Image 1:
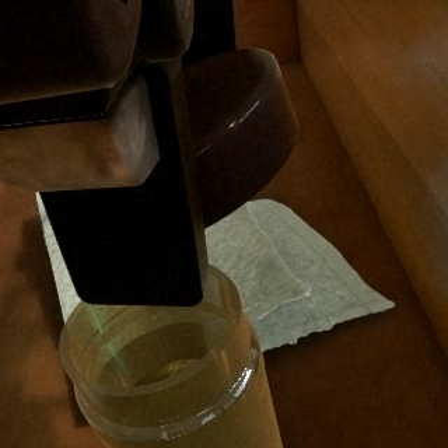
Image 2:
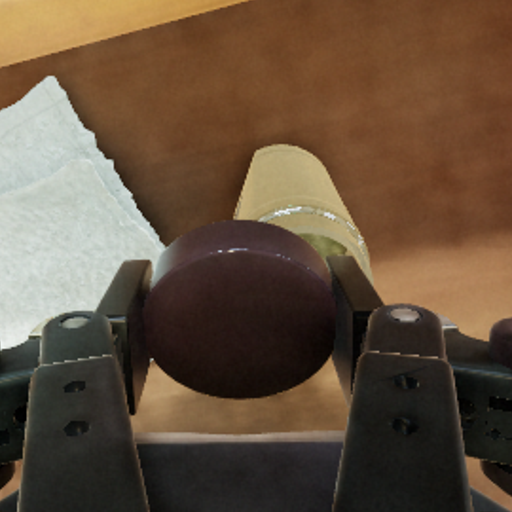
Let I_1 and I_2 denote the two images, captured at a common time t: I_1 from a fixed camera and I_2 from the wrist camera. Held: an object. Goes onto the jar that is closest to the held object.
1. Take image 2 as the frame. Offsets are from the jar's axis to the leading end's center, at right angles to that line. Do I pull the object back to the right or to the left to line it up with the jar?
right

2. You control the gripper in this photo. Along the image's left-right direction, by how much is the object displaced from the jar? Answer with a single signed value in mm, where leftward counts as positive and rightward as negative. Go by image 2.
+16.2 mm

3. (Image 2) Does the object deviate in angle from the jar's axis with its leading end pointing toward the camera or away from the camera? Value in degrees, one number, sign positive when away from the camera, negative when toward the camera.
-11

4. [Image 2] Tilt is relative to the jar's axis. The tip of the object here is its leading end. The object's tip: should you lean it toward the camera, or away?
away

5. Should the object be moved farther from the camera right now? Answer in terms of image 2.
Yes

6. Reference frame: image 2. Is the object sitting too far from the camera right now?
No
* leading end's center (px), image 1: (181, 177)
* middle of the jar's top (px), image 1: (145, 319)
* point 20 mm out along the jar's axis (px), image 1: (112, 240)
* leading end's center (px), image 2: (239, 297)
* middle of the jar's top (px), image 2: (302, 291)
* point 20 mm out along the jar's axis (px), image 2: (310, 329)
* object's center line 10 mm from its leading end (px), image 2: (239, 326)
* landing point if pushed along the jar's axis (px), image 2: (239, 262)
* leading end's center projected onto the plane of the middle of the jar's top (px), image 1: (204, 261)
